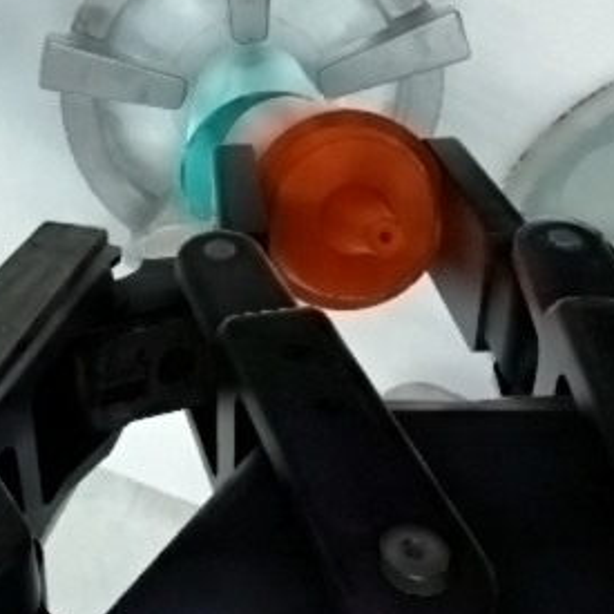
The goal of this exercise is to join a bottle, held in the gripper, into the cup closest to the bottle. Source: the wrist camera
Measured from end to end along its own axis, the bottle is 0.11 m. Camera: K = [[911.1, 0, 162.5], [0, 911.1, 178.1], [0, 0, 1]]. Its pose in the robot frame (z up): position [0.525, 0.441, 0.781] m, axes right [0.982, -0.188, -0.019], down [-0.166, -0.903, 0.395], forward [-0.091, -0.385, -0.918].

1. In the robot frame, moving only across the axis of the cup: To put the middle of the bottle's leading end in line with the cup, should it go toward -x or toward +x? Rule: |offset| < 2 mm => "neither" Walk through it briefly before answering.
Move to the right ≈ -5.5 mm, along [1.00, 0.09, 0.00]
Move further from the camera ≈ 4.8 mm, along [0.09, -1.00, 0.00]
x: -5.5 × 1.0 + 4.8 × 0.09 = -5.1 mm
=> -x
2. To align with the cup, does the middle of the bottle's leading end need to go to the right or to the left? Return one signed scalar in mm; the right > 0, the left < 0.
-5.5
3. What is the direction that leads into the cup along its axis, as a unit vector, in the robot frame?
[0.00, 0.00, -1.00]
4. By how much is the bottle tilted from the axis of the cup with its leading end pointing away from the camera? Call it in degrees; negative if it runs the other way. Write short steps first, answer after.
If it were straight, the bottle would be seen about 23° from end-on
It's seen about 10° from end-on
Its tail end leans 23 - 10 = 13° nearer to the camera, so its leading end points further from the camera
=> 13
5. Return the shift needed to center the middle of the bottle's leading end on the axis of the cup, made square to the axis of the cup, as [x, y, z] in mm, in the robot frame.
[-5.1, -5.3, 0.0]
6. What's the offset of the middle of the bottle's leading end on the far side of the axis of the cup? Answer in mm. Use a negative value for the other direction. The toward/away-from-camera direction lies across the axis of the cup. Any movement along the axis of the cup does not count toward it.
-4.8
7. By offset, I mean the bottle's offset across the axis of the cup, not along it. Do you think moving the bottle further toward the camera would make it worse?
Yes
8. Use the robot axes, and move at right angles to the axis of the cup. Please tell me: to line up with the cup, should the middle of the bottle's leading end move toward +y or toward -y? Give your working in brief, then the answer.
Move to the right ≈ -5.5 mm, along [1.00, 0.09, 0.00]
Move further from the camera ≈ 4.8 mm, along [0.09, -1.00, 0.00]
y: -5.5 × 0.09 + 4.8 × -1.0 = -5.3 mm
=> -y
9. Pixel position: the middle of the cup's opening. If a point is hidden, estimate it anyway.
(269, 176)
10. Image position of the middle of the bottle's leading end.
(287, 162)
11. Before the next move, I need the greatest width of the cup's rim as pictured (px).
170 px
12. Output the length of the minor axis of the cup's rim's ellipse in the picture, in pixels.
153 px
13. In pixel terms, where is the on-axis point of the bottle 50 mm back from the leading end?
(309, 200)
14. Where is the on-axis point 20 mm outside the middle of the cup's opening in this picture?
(276, 208)
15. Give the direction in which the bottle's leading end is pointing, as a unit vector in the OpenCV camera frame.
[0.04, -0.17, 0.98]
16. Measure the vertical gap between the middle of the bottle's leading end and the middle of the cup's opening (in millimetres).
4.7 mm
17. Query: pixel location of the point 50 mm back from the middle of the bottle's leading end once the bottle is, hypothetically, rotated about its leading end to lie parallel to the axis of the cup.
(312, 251)
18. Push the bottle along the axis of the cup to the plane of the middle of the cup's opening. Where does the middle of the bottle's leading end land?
(285, 155)
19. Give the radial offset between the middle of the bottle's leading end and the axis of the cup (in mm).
7.3 mm
